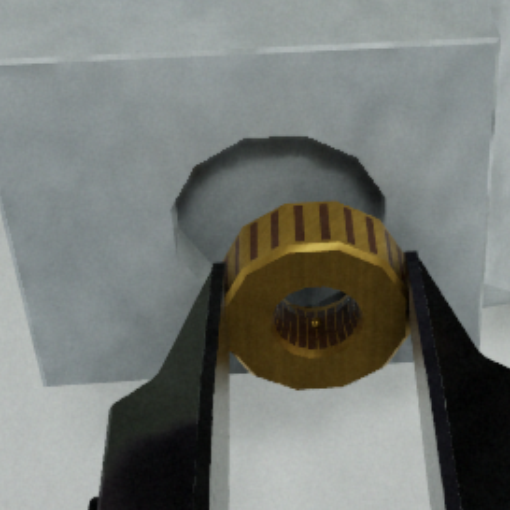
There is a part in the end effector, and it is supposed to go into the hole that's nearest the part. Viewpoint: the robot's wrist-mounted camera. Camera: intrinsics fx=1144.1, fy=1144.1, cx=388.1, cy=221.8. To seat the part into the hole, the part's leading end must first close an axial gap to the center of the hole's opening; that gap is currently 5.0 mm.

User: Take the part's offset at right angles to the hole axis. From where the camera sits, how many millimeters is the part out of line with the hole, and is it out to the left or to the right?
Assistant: 4.8 mm, to the right
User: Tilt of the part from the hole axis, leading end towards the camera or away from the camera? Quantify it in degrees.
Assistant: Away, 1°
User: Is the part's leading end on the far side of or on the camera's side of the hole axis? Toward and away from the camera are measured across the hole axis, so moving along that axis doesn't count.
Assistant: Far side
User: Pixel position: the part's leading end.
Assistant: (313, 273)
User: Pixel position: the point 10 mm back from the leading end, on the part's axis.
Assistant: (316, 314)
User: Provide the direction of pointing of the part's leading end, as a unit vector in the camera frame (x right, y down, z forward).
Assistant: [-0.09, -0.57, 0.81]
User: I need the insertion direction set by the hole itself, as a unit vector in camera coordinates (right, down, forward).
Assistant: [-0.10, -0.59, 0.80]
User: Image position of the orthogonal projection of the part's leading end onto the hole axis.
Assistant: (281, 246)
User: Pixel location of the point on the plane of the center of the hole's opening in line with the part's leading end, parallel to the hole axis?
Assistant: (312, 253)
